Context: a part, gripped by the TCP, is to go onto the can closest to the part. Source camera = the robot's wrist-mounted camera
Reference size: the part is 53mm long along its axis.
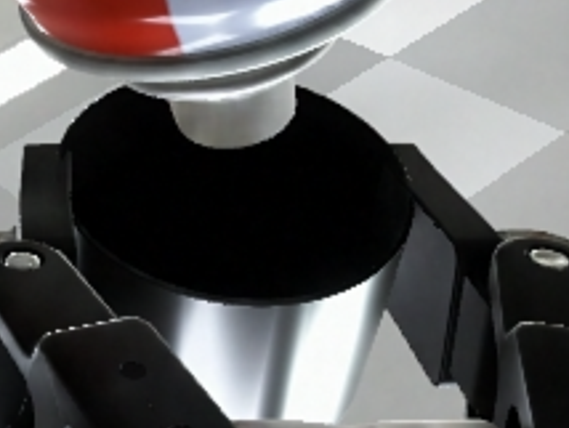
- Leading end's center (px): [229, 170]
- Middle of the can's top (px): [236, 115]
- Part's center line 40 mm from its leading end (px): [203, 342]
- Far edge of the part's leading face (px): [212, 69]
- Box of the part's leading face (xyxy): [55, 69, 414, 303]
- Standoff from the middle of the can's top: 11 mm
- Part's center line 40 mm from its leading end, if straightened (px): [266, 349]
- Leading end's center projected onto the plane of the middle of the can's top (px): [216, 109]
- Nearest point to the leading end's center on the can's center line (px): [248, 176]
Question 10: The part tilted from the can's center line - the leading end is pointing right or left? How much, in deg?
Right, 15°
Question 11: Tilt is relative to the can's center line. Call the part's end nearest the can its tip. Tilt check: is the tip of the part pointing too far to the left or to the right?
right
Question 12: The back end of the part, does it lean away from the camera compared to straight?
Yes
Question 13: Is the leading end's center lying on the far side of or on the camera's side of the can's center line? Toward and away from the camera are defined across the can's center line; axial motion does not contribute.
Far side
